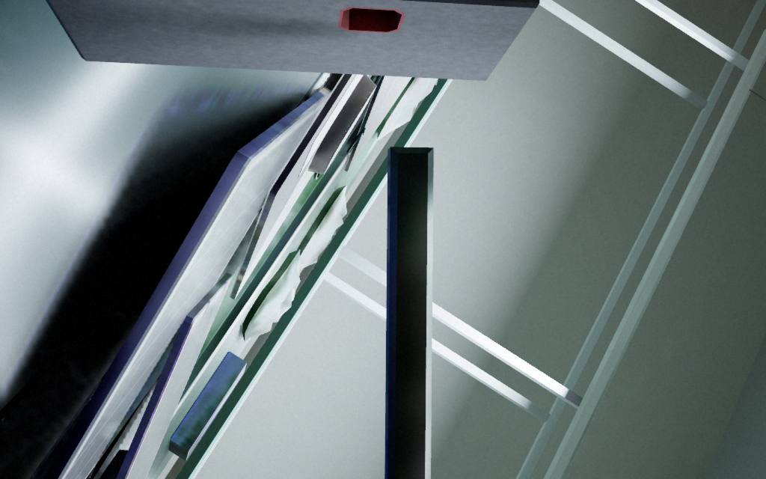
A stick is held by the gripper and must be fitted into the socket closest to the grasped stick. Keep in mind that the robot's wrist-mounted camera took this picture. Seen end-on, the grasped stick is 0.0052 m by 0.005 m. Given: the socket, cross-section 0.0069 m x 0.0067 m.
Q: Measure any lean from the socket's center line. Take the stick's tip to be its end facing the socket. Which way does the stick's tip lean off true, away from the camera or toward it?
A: Toward
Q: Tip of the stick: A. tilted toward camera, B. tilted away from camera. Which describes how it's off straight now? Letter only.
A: A
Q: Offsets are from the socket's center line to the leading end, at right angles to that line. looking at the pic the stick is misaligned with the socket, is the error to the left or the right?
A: to the right
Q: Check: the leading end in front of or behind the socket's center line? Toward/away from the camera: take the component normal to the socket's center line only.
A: Behind
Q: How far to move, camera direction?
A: 4.0 mm toward the camera.
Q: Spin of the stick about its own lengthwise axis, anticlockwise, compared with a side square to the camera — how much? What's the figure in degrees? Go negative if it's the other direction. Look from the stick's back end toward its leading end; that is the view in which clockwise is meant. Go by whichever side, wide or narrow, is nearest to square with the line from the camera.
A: -7
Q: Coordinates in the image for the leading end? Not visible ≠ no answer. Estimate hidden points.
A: (410, 148)
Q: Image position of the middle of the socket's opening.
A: (370, 20)
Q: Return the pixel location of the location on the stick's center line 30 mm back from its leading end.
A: (408, 395)
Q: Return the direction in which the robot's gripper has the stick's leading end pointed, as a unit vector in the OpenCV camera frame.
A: [0.01, -1.00, 0.00]
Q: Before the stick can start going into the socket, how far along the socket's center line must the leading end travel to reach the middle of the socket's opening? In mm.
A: 14.7 mm
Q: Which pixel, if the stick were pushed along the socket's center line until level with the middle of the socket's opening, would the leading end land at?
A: (411, 33)
